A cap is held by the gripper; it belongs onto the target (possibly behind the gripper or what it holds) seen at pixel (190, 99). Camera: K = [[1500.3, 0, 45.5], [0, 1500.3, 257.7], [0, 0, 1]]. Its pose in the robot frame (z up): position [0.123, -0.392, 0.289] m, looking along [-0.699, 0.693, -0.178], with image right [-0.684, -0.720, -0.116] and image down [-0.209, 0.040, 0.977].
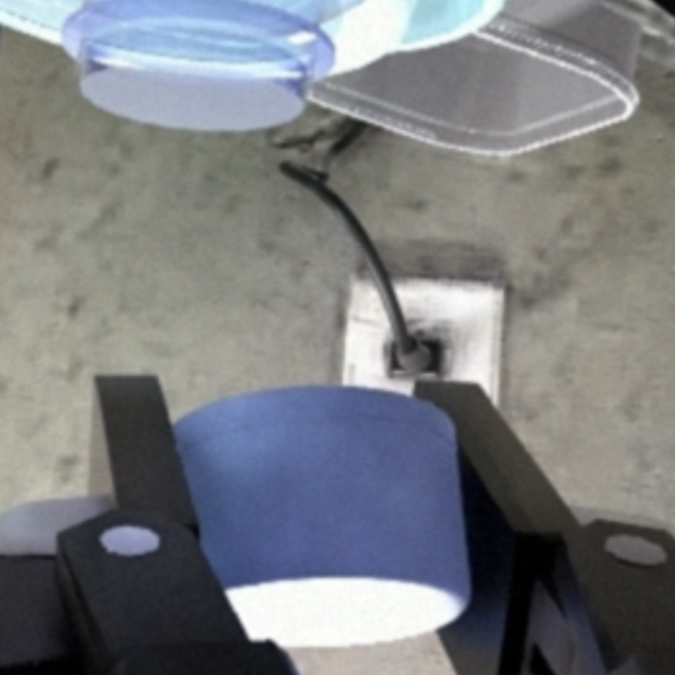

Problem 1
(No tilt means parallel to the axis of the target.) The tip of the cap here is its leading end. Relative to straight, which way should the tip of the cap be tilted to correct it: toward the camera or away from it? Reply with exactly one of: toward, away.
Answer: toward
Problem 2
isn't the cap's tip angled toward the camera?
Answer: no
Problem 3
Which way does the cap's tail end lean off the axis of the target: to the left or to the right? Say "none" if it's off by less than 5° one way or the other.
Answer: right
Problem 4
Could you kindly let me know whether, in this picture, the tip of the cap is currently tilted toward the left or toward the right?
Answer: The tip is tilted toward the left.
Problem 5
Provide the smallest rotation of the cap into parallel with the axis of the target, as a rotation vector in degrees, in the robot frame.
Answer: [-16, -8, 0]
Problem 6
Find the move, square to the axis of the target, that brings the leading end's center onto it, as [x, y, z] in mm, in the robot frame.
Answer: [8.2, 13.6, 0.0]
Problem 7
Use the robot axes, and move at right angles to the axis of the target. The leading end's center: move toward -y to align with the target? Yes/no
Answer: no
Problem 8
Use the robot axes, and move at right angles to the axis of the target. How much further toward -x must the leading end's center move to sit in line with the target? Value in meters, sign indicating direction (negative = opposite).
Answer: -0.0082
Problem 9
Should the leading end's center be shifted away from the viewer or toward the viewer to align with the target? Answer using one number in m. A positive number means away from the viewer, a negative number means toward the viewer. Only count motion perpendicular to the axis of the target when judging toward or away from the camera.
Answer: +0.0016
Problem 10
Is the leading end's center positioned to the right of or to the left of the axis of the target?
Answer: right
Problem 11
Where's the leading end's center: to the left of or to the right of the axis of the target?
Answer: right
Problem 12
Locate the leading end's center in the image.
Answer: [306, 439]
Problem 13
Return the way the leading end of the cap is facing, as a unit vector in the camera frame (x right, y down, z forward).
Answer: [0.01, -0.89, 0.46]
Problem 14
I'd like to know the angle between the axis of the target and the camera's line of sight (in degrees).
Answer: 73.2°
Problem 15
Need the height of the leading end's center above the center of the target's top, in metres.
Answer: 0.0363 m
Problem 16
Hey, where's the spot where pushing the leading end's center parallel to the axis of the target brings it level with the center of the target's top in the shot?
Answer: [334, 106]
